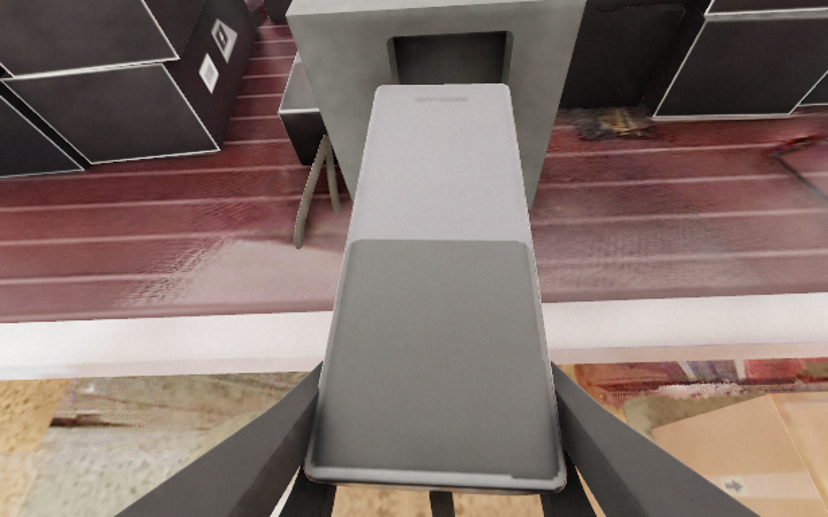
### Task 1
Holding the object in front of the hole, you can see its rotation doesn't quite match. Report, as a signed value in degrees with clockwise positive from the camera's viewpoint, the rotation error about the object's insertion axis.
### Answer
+2 degrees
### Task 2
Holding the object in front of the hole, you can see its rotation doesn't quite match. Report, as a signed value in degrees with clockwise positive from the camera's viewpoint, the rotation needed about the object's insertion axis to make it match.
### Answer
-2 degrees
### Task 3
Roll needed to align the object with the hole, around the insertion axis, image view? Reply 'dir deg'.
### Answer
ccw 2
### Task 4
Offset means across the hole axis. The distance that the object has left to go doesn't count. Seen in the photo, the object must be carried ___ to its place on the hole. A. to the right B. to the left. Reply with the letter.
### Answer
A
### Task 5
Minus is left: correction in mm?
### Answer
4 mm
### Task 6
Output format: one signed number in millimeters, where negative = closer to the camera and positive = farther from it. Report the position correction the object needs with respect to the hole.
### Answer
-4
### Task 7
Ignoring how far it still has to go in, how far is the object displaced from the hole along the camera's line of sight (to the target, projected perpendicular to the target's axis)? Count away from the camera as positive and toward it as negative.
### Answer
+4 mm
